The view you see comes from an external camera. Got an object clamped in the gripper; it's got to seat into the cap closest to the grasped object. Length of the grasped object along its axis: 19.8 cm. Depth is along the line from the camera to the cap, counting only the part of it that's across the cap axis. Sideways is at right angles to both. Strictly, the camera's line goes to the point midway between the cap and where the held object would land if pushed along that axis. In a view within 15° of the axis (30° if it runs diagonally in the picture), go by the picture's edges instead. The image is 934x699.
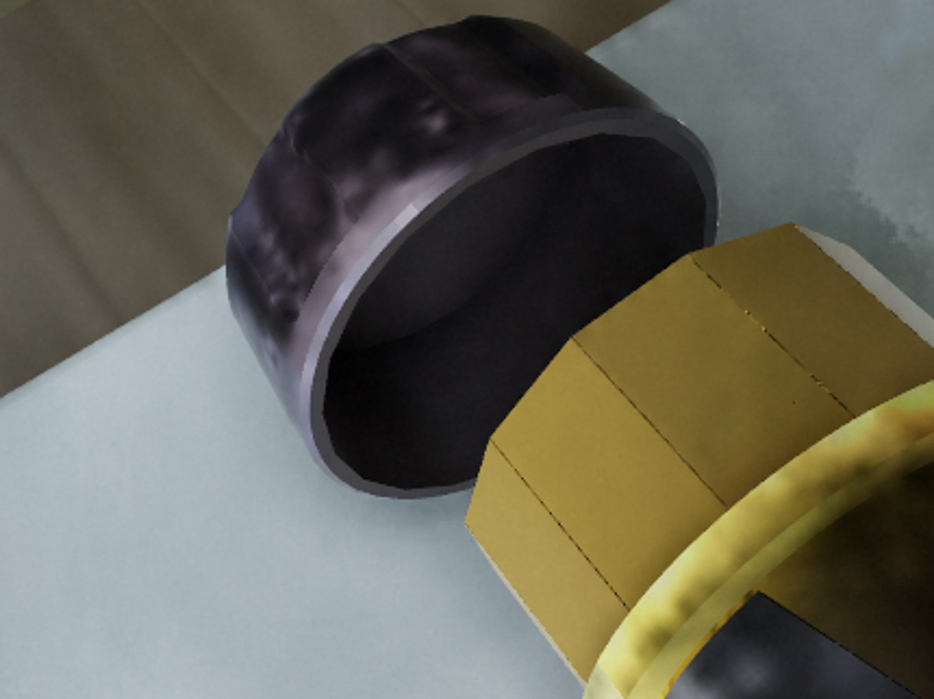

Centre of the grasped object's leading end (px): (664, 414)
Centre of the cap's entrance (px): (520, 327)
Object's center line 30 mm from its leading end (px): (878, 645)
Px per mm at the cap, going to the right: 9.6
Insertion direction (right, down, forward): [-0.45, -0.67, 0.59]
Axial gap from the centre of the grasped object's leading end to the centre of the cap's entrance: 18.5 mm
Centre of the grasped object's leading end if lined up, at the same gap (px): (623, 443)
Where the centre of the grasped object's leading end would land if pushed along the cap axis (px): (557, 300)
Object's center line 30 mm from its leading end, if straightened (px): (877, 643)
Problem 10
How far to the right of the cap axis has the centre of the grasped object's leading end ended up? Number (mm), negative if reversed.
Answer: 4.7
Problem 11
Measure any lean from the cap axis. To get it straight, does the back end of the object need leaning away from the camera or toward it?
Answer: Toward the camera
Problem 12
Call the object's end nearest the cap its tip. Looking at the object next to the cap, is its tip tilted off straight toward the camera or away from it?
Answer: Its tip is tilted off toward the camera.
